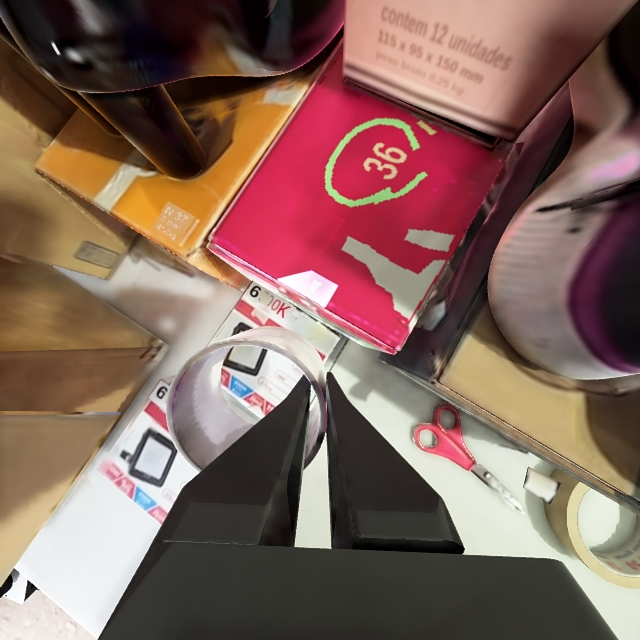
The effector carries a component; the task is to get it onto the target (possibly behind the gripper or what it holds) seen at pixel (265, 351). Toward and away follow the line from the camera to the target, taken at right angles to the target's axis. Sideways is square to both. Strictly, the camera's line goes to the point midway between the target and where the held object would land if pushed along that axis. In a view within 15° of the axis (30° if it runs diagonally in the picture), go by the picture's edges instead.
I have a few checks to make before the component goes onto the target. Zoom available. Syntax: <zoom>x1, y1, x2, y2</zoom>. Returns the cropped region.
<zoom>80, 220, 440, 580</zoom>
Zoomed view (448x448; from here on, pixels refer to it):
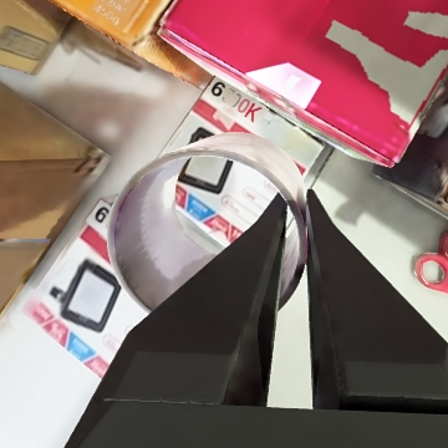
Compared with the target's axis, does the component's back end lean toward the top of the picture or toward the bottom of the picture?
Down
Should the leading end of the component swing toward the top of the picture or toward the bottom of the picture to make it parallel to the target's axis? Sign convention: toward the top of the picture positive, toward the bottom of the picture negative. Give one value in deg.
-12
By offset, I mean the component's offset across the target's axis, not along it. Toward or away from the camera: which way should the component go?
Away from the camera
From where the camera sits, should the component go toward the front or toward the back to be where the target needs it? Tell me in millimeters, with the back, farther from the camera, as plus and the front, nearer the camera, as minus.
+11 mm
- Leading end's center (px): (237, 199)
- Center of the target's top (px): (231, 163)
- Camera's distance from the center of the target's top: 18.9 cm
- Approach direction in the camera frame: [0.04, 0.11, 0.99]
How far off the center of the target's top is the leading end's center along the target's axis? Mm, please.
Unclear at this size: probably 28 to 48 mm. A closer look would help.
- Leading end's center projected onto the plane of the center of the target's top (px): (254, 187)
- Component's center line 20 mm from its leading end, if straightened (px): (225, 208)
